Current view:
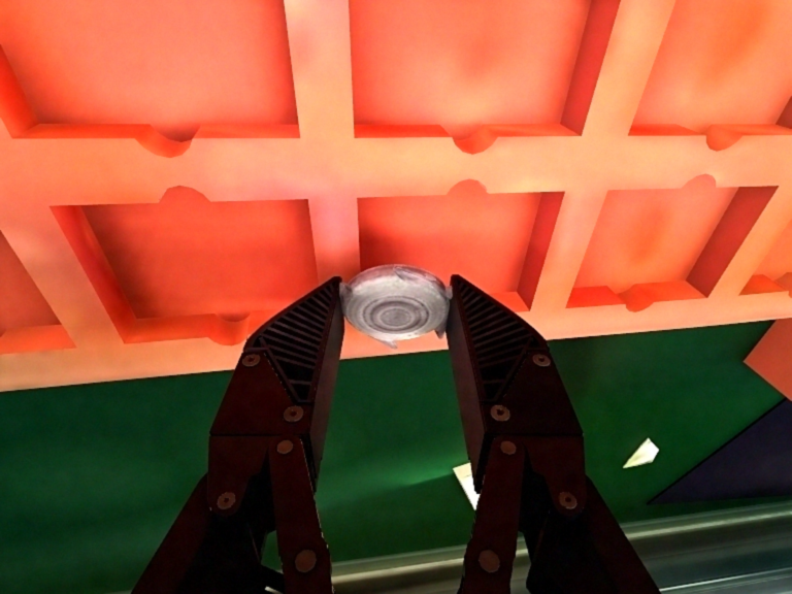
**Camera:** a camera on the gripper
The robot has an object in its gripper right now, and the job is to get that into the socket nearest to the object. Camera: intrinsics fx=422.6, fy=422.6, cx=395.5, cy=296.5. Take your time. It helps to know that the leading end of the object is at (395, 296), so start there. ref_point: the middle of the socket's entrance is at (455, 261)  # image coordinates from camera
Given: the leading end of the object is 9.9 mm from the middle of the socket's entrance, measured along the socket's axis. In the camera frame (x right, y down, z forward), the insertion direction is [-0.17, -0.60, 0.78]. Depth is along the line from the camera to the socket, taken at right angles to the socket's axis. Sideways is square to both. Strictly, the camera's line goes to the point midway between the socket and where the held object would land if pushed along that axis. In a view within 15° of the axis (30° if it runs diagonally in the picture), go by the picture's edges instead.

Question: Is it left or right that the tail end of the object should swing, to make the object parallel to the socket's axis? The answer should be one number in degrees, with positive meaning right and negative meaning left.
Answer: 14
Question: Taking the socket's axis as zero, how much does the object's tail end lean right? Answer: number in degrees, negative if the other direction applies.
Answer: -14
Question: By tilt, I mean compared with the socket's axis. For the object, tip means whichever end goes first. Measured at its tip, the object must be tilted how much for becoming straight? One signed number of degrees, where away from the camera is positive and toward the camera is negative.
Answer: +11°
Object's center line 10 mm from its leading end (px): (395, 316)
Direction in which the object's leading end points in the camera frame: [0.00, -0.79, 0.61]
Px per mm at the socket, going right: 2.4
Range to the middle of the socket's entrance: 17.9 cm
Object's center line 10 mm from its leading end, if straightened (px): (400, 311)
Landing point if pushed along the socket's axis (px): (391, 282)
